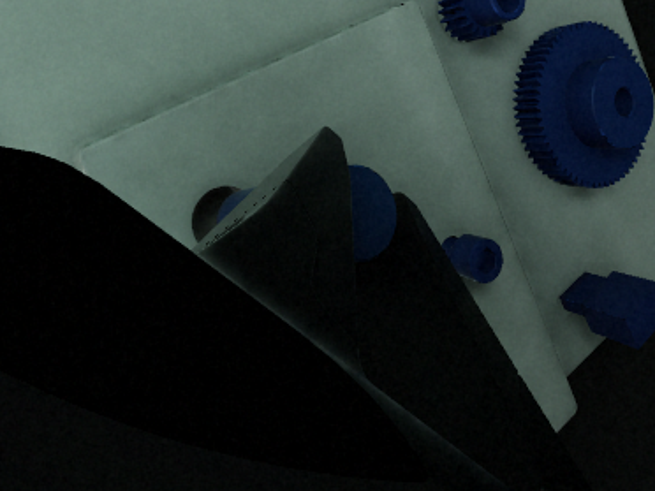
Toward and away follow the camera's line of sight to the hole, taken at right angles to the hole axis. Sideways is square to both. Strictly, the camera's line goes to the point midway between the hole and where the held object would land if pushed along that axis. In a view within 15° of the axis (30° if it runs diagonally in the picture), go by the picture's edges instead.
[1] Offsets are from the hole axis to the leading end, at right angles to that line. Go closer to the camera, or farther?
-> Closer.
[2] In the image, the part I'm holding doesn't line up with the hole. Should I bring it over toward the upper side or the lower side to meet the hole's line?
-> lower
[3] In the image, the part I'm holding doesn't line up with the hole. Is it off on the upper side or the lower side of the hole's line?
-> upper
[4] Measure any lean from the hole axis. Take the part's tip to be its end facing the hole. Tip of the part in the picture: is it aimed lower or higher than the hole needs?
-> lower
